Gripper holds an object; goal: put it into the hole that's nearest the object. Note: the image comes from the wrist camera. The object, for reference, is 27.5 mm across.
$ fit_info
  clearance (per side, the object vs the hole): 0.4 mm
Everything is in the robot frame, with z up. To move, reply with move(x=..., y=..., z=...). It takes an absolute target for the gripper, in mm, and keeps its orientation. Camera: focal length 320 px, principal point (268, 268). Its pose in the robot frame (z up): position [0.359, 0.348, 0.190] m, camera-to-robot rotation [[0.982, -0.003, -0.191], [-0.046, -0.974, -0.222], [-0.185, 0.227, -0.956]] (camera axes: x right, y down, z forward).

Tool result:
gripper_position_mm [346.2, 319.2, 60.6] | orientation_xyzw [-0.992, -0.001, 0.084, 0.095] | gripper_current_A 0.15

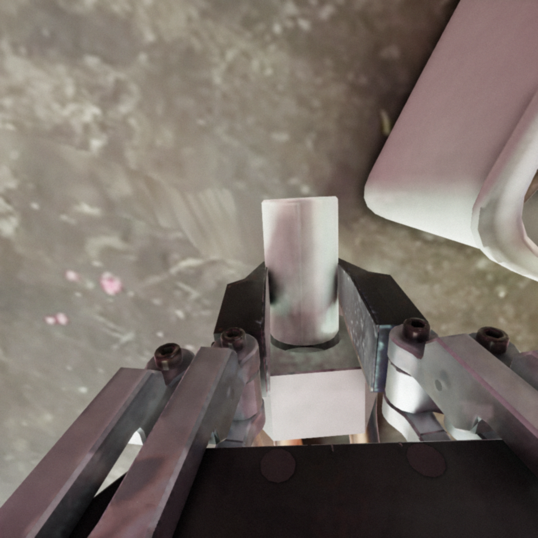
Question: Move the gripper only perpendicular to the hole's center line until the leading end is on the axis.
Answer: move(x=346.7, y=319.2, z=62.1)

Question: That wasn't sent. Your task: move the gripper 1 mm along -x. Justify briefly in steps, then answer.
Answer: Now at [346.2, 319.2, 60.6]
Move by [-1.0, 0.0, 0.0]
x: 346.2 - 1.0 = 345.2
y: 319.2 + 0.0 = 319.2
z: 60.6 + 0.0 = 60.6
Answer: move(x=345.2, y=319.2, z=60.6)

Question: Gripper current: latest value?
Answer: 0.15 A
